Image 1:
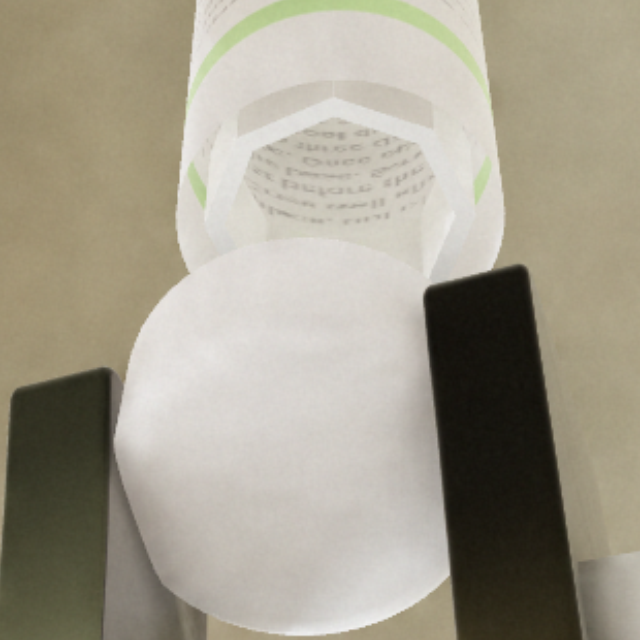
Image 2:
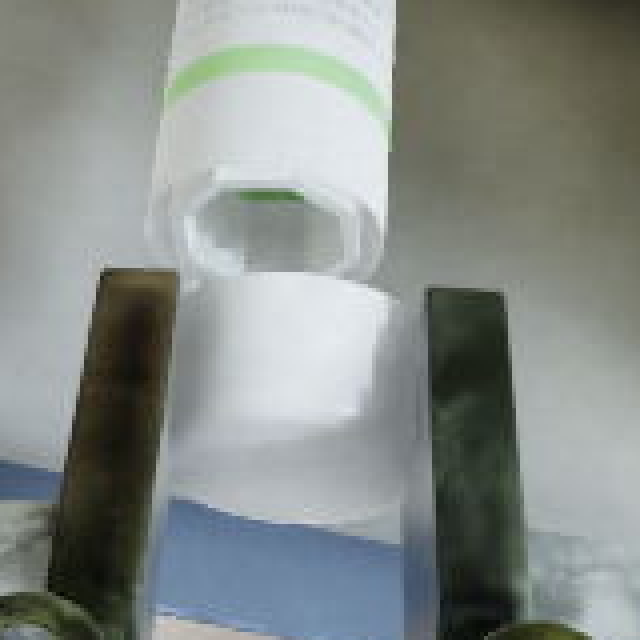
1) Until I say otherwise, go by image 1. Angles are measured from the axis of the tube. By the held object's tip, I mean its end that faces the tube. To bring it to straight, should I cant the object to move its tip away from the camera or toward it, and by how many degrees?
Tip toward the camera, 5°
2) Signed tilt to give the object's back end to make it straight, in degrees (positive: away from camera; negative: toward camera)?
+5°
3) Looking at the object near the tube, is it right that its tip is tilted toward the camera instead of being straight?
No
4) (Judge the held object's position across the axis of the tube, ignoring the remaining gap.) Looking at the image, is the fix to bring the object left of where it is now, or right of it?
The fix is to bring it right.
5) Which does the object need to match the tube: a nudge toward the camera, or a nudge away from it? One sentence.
It needs a nudge toward the camera.
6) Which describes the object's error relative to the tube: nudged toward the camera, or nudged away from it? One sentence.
It's nudged away from the camera.
